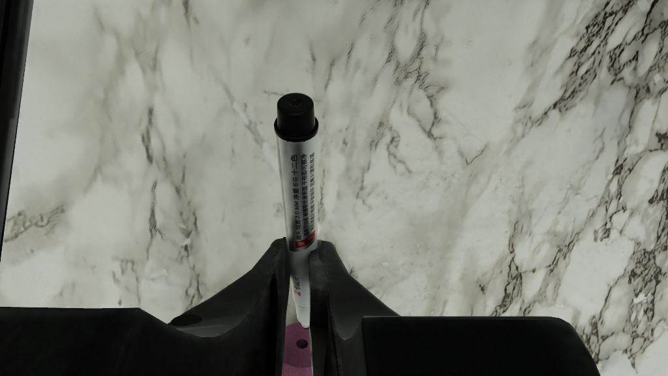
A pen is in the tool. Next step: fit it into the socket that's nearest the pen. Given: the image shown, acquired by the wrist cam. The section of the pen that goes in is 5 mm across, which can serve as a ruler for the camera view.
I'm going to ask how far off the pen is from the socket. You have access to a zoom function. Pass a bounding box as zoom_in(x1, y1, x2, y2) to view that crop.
zoom_in(220, 236, 360, 376)
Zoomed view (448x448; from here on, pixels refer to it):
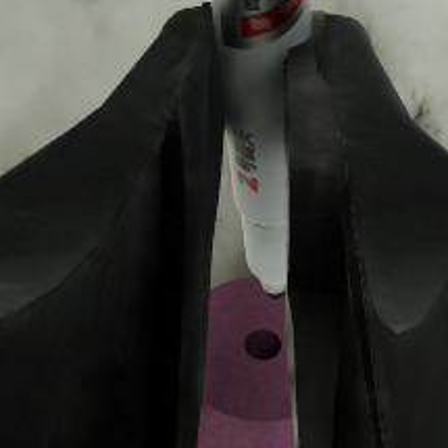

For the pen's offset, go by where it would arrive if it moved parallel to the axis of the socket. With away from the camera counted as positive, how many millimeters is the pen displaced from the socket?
-6 mm

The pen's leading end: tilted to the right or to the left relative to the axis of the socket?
right

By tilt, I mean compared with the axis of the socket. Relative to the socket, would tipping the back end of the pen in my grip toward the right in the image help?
Yes

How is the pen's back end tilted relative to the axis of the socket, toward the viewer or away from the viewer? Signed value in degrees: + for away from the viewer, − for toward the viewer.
-20

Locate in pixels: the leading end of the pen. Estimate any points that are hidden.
(276, 298)

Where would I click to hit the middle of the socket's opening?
(262, 344)

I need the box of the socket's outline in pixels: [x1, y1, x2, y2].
[244, 329, 281, 360]

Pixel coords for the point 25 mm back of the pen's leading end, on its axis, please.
(272, 228)

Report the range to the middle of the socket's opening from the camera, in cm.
22.5 cm

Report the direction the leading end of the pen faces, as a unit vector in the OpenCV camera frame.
[-0.03, 0.66, 0.75]

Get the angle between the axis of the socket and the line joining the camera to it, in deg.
40

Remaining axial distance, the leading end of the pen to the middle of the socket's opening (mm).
18 mm

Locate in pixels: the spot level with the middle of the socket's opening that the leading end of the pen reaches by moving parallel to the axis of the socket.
(266, 378)

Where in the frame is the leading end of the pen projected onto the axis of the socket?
(271, 265)

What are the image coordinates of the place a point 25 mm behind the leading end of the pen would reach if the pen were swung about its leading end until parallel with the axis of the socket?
(290, 177)
